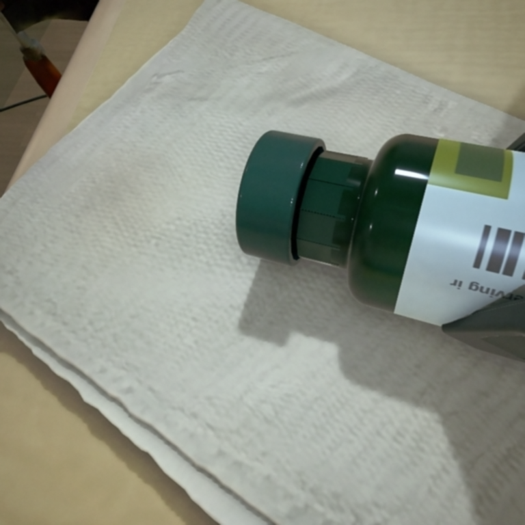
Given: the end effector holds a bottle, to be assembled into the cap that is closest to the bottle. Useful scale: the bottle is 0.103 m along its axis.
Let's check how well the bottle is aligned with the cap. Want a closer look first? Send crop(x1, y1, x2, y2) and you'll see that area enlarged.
crop(200, 100, 500, 400)
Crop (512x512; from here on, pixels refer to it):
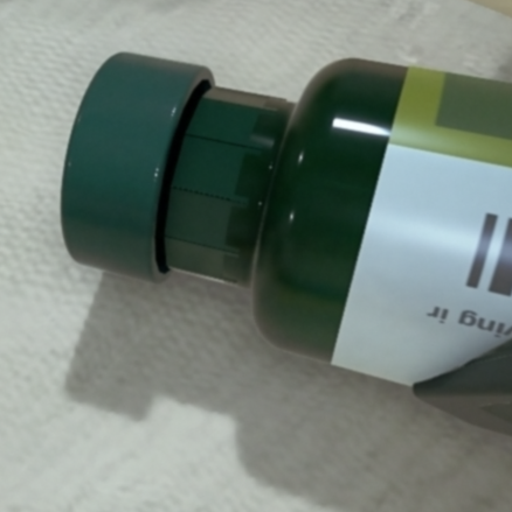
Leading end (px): (194, 180)
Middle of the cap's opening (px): (186, 178)
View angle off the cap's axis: 78.1°
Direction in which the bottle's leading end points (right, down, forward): [-0.93, -0.24, 0.28]
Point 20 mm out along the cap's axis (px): (300, 203)
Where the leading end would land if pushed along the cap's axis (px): (188, 179)

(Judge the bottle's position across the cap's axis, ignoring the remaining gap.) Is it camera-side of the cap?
No.

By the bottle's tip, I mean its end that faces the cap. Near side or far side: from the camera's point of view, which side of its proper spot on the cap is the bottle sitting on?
Far side

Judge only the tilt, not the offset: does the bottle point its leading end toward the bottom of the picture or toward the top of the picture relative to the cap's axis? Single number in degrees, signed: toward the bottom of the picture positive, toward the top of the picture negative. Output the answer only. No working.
-0.3
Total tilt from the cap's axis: 0.8°
